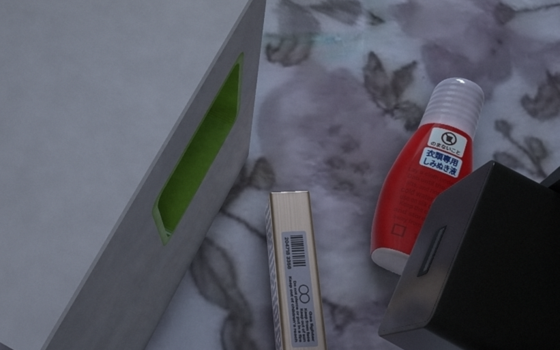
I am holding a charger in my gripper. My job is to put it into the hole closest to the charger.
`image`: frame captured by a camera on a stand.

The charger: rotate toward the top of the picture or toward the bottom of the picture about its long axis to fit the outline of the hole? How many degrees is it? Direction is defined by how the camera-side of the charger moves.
1 degree down
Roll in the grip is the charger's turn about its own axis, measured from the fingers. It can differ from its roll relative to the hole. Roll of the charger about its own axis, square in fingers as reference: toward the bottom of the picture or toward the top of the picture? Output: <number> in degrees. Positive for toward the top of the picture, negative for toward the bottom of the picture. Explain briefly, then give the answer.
Across its leading end, its midline runs from [397, 331] to [461, 177]
Square in the fingers, that would run from [398, 331] to [460, 178]
So it's rolled about 1° toward the bottom of the picture
Answer: -1
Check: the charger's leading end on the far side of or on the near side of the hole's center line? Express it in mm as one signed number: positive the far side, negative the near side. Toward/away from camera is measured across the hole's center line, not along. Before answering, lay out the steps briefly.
Leading end at [431, 250], hole at [202, 153]
Gap along the axis ≈ 59.2 mm
Pushed straight in, it lands at [198, 144]
Its miss has a component of 7.1 px to the near side
Scale that way ≈ 0.91 px/mm
Offset = 7.1 / 0.91 = 7.8 mm
Answer: -7.8
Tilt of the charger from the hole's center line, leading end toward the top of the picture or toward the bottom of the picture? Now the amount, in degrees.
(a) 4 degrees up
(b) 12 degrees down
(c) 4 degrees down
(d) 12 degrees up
a
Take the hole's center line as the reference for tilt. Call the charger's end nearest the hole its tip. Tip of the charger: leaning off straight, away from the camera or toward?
Toward
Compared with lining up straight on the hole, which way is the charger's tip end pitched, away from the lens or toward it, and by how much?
Toward the lens, 5°
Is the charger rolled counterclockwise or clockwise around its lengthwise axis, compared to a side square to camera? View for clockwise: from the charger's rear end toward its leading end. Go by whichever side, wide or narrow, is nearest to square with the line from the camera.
Clockwise
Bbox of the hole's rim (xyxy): [156, 57, 239, 239]
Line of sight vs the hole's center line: 77 degrees
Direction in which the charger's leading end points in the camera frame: [-0.88, -0.48, 0.07]
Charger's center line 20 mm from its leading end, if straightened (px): [518, 290]
